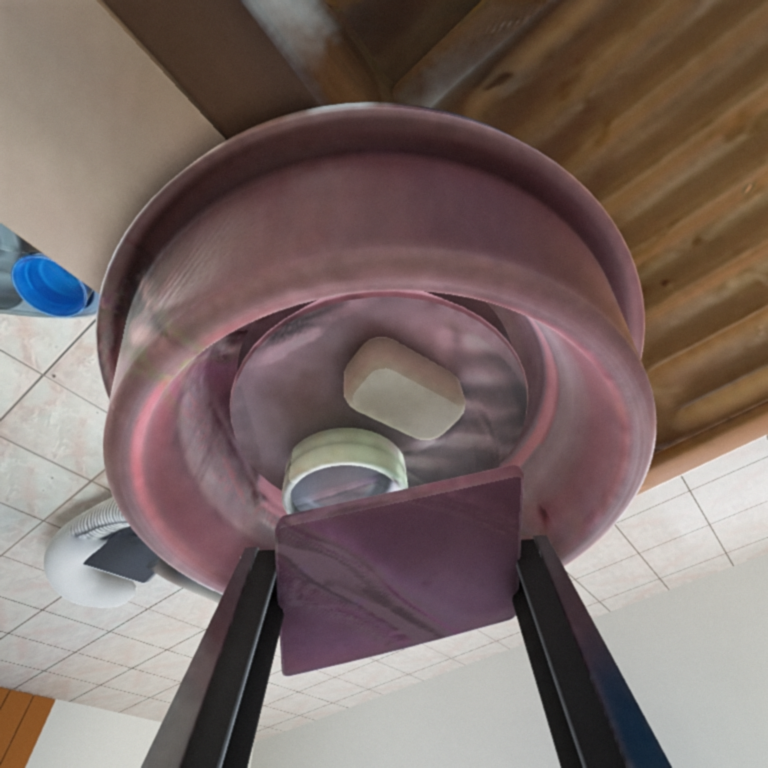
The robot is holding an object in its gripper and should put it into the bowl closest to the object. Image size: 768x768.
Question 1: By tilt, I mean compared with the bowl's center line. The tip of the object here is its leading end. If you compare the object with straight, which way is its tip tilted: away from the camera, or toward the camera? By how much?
Away from the camera, 11 degrees
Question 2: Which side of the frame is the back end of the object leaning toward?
Left
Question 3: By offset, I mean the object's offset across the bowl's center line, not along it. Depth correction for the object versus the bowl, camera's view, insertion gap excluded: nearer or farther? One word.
nearer
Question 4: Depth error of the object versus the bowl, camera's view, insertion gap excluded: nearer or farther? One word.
farther
